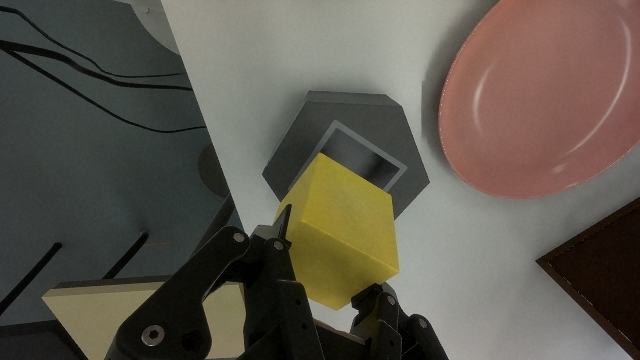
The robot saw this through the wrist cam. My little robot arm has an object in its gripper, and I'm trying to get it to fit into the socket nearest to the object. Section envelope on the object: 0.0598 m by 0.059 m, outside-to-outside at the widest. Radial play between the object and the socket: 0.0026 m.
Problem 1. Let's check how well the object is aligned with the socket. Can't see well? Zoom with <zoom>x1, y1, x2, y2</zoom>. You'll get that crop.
<zoom>210, 50, 480, 320</zoom>
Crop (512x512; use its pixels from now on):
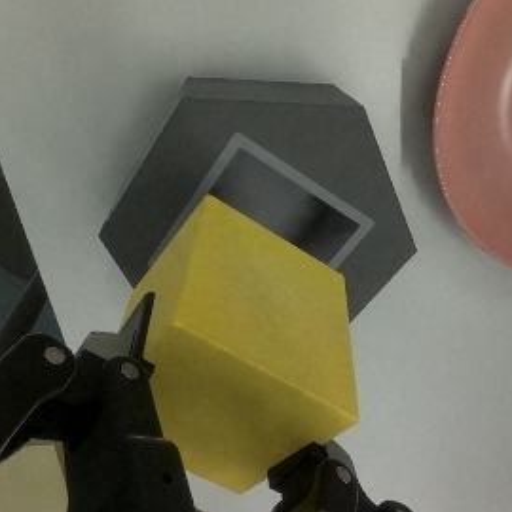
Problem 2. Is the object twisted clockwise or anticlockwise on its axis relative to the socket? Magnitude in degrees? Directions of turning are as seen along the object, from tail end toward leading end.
0°
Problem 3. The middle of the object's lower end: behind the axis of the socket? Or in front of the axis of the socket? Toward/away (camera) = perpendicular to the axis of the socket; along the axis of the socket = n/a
in front
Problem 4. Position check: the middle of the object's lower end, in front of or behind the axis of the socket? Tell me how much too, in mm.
in front, 2.6 mm
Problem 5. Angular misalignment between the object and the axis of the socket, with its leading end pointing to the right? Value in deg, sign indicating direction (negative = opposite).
9
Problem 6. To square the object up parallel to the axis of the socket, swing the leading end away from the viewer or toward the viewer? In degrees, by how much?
away, 10°
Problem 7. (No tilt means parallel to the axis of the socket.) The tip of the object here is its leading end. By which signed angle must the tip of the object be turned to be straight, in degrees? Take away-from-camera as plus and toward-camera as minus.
+10°
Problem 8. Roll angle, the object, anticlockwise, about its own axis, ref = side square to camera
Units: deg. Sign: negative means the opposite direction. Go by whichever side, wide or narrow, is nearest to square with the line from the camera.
-27
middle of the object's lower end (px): (233, 283)
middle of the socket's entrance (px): (258, 244)
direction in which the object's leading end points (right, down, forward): [0.14, -0.61, 0.78]
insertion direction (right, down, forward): [0.00, -0.44, 0.90]
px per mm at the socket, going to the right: 2.2
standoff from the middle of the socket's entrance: 36.0 mm
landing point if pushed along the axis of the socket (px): (229, 243)
